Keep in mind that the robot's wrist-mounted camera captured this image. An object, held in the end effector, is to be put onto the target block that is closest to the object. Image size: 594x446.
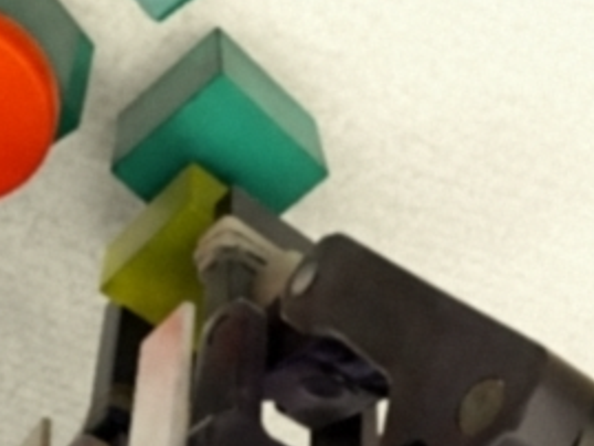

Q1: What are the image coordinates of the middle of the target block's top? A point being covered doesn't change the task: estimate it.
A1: (220, 175)

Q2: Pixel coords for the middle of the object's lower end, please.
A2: (206, 247)

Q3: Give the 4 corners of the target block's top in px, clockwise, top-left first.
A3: (106, 172), (221, 71), (332, 176), (219, 269)

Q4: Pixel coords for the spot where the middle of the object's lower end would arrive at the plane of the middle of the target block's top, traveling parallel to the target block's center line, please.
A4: (205, 224)

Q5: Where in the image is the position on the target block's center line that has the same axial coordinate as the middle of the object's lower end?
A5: (221, 197)

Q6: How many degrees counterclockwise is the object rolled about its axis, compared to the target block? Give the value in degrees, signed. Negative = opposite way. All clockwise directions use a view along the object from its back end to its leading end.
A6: 5

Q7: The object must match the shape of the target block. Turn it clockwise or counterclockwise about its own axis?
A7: clockwise

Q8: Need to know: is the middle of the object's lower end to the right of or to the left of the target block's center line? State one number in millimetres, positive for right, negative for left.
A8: -3.5

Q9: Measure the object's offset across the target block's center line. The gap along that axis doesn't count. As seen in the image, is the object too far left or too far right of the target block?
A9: Too far left

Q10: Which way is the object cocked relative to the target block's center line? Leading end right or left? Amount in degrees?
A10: right, 3°

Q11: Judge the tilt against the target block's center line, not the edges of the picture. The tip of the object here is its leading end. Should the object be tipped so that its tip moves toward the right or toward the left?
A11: Its tip should move toward the left.

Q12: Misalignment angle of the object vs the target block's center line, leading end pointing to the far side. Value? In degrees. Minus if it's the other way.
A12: -2

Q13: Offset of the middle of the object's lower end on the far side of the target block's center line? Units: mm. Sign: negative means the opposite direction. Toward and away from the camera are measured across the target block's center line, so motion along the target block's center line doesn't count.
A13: 11.2

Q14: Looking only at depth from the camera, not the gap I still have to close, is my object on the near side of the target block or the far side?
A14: It's on the far side.
